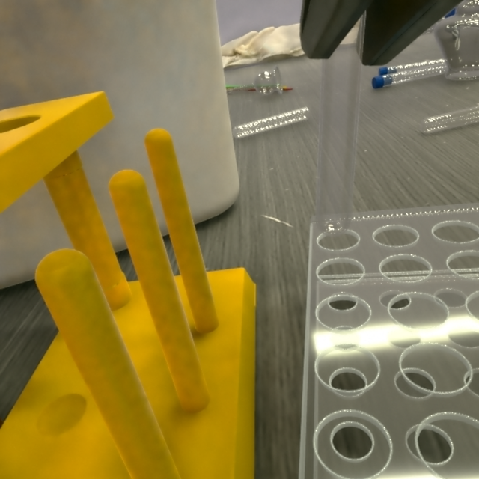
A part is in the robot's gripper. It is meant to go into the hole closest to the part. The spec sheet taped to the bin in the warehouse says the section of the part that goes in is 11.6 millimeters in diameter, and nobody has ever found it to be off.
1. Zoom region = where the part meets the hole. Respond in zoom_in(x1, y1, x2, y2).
zoom_in(270, 100, 440, 270)
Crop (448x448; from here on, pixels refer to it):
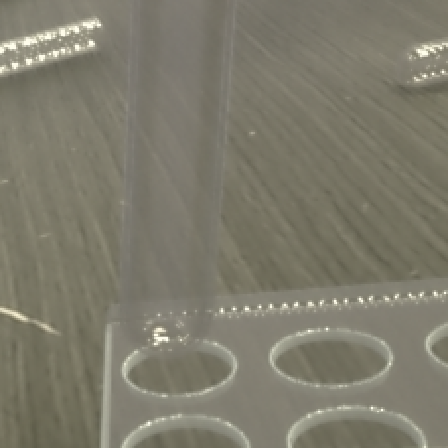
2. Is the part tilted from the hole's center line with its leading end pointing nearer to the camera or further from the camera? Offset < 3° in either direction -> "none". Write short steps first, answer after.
If it were straight, the part would be seen about 60° from end-on
It's seen about 74° from end-on
Its top leans 74 - 60 = 14° further from the camera, so its leading end points nearer to the camera
=> Nearer
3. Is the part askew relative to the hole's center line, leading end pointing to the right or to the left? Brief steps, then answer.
Leading end at [163, 357]
30 mm back along its center line: [176, 116]
If it were straight, that would be at [145, 131]
The difference has a component of 32.7 px to the right
At about 8.81 px/mm, that's 32.7 / 8.81 = 3.7 mm
Its top leans asin(3.7 / 30) = 7° that way, so its leading end points to the left
=> Left
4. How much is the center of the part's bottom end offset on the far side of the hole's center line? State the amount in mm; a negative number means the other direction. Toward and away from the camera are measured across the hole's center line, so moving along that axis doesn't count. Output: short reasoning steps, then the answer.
Leading end at [163, 357], hole at [178, 365]
Gap along the axis ≈ 2.8 mm
Pushed straight in, it lands at [165, 376]
Its miss has a component of 10.0 px nearer to the camera
Scale that way ≈ 3.98 px/mm
Offset = 10.0 / 3.98 = 2.5 mm
=> -2.5
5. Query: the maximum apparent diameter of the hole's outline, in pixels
107 px
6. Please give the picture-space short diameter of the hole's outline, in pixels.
53 px
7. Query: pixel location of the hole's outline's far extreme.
[176, 339]
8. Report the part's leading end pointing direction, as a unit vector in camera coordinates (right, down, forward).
[0.01, 0.96, 0.29]
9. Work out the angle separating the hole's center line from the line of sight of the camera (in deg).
59°
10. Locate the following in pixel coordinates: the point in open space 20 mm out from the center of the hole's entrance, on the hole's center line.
[168, 224]
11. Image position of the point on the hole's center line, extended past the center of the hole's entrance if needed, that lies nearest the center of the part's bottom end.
[177, 346]
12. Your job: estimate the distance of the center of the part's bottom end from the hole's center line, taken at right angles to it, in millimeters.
3.1 mm
